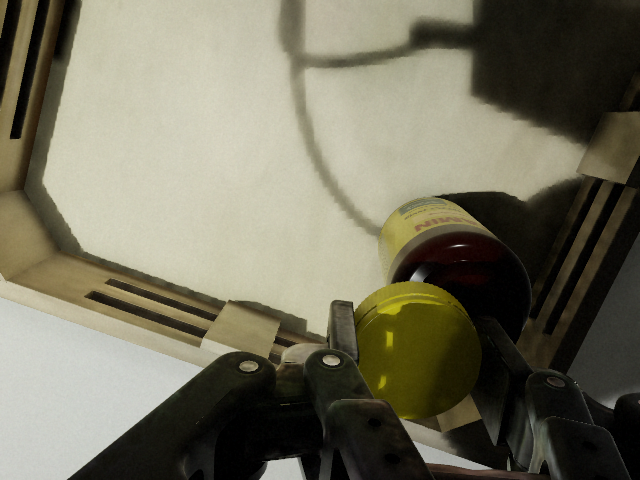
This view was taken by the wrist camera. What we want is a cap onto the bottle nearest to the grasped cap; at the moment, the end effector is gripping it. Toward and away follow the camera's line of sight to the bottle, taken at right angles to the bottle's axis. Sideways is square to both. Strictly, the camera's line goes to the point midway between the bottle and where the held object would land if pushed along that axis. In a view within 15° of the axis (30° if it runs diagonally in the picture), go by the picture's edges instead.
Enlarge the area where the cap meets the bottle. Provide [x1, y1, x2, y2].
[250, 130, 600, 480]
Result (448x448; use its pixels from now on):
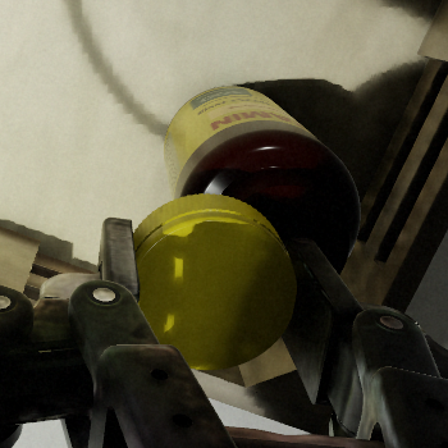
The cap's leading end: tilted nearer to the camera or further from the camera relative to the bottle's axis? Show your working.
Leading end at (203, 268)
10 mm back along its center line: (209, 288)
If it were straight, that would be at (207, 286)
The difference has a component of 2.7 px further from the camera
At about 4.01 px/mm, that's 2.7 / 4.01 = 0.7 mm
Its rear end leans asin(0.7 / 10) = 4° that way, so its leading end points nearer to the camera
So: Nearer
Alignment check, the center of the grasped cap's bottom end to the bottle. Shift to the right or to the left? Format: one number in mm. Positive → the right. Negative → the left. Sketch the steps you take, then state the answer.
Leading end at (203, 268), bottle at (284, 246)
Gap along the axis ≈ 4.7 mm
Pushed straight on, it lands at (201, 261)
Its miss has a component of 82.7 px to the left
Scale that way ≈ 4.0 px/mm
Offset = 82.7 / 4.0 = 20.7 mm
So: 20.7
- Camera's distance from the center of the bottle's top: 18.1 cm
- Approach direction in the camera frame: [0.06, -0.22, 0.97]
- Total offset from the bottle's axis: 21.1 mm
